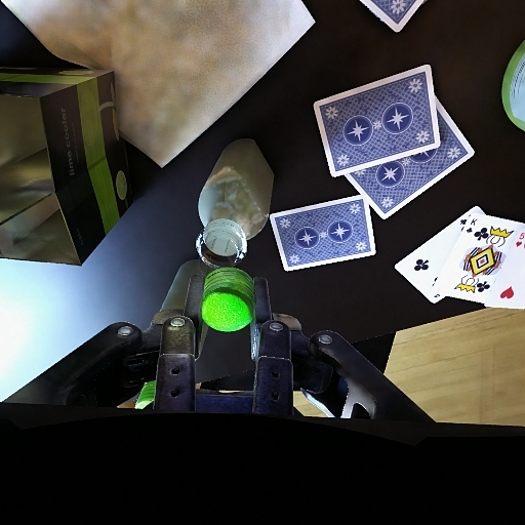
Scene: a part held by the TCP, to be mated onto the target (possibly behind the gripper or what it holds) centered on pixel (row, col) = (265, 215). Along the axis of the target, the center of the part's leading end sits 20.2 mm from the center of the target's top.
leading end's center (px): (228, 289)
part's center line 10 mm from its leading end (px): (228, 301)
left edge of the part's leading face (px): (202, 283)
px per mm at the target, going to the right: 1.9
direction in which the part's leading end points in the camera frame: [-0.05, -0.49, 0.87]
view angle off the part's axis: 33°
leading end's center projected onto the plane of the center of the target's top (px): (234, 267)
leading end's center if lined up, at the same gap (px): (208, 287)
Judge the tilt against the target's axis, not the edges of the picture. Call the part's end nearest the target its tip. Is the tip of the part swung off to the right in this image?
No.
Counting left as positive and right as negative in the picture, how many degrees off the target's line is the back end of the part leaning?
-6°
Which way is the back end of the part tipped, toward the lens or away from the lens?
Toward the lens
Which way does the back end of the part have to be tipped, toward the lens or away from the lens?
Away from the lens
